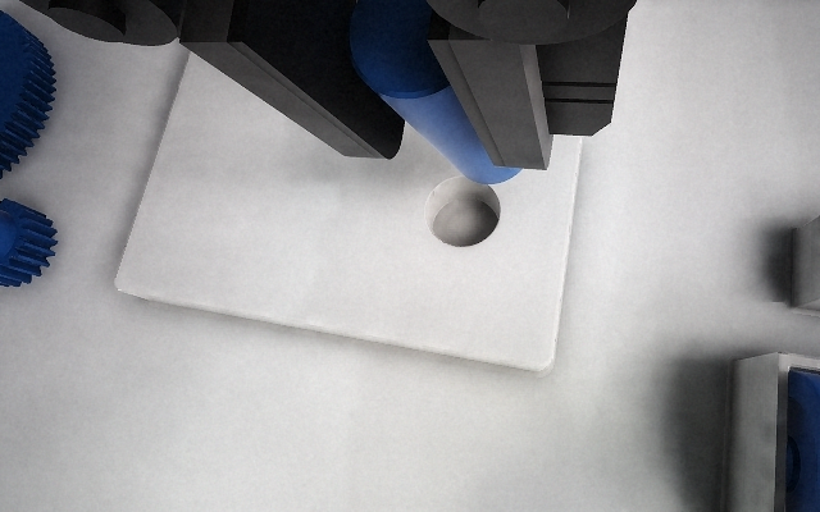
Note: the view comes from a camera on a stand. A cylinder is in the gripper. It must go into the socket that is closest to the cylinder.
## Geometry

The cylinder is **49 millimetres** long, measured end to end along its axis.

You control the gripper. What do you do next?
Swing the cylinder's top 10° to the right and 11° away from the viewer, pivoting on its leading end. Shift the cylinder 7.5 mm to the left and 5.7 mm toward the viewer. Then slide it straight in.
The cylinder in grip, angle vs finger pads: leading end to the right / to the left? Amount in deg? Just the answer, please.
0°
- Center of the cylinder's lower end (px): (491, 143)
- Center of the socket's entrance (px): (462, 210)
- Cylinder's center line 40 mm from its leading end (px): (436, 58)
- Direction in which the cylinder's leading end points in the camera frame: [0.31, 0.07, 0.95]
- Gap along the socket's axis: 19.6 mm
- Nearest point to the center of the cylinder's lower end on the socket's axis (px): (455, 175)
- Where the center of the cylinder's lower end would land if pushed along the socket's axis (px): (492, 183)
